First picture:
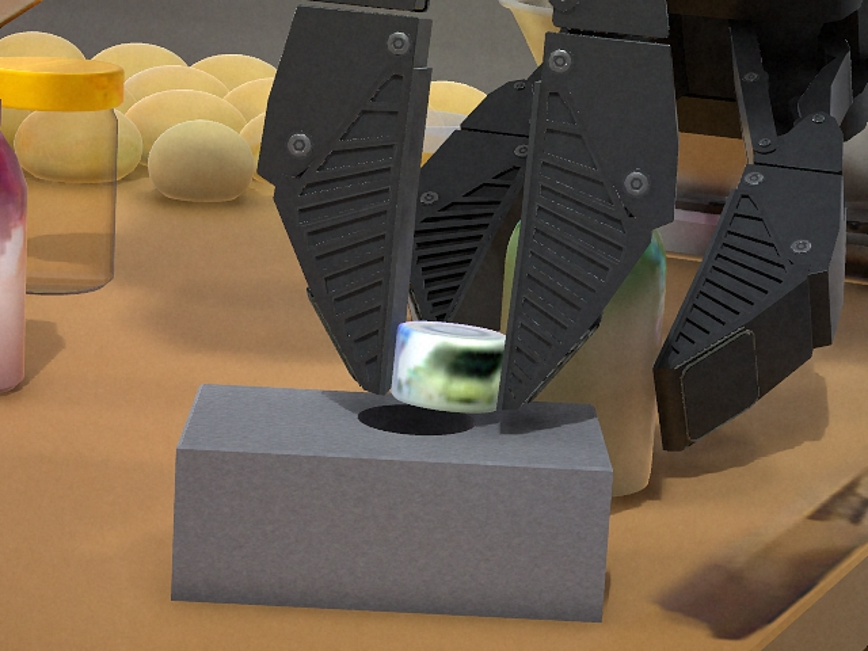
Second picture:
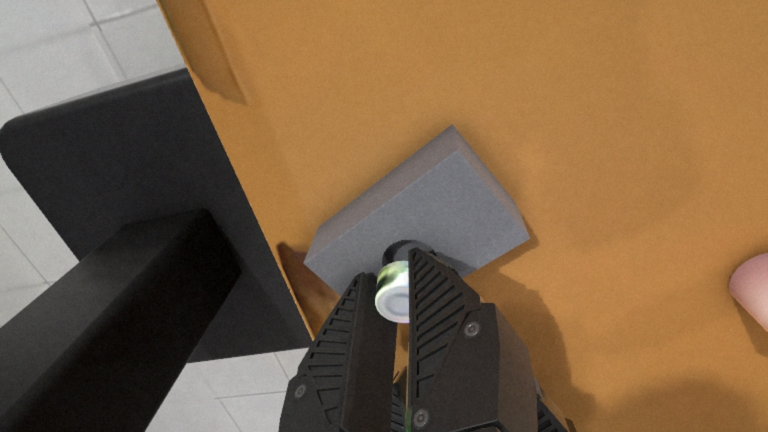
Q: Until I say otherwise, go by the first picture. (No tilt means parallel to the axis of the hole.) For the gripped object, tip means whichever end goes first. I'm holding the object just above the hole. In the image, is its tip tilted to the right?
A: No
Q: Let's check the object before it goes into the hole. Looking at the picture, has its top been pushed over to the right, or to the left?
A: Right
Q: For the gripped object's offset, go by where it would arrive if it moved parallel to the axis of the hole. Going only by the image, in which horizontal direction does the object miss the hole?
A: Rightward
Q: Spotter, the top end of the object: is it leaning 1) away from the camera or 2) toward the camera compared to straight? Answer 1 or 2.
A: 1
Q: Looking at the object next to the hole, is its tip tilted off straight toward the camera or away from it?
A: Its tip is tilted off toward the camera.
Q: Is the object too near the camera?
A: No
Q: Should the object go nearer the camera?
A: Yes
